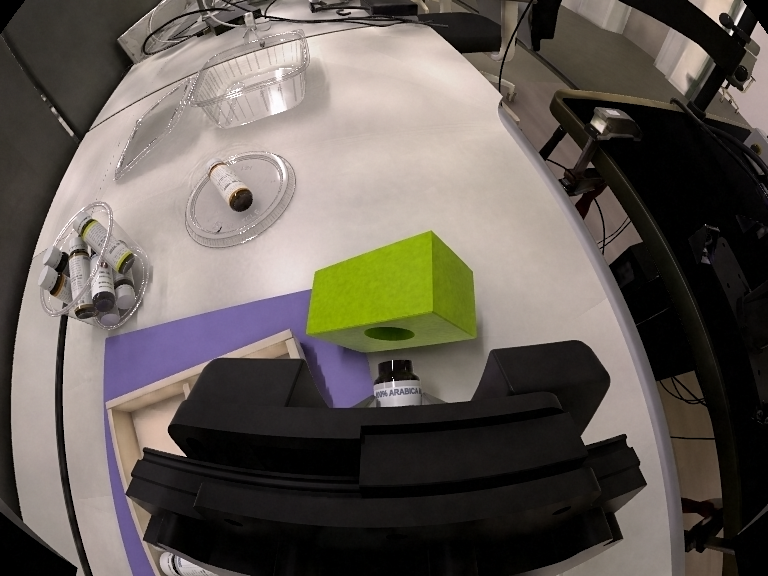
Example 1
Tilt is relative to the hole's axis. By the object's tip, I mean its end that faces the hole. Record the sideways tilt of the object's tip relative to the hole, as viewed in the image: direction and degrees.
Left, 8°

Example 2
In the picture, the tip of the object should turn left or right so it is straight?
right

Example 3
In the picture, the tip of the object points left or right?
left

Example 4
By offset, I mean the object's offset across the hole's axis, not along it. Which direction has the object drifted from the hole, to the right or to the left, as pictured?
It has drifted to the right.

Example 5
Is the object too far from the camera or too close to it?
Too close to the camera, by 3 mm.
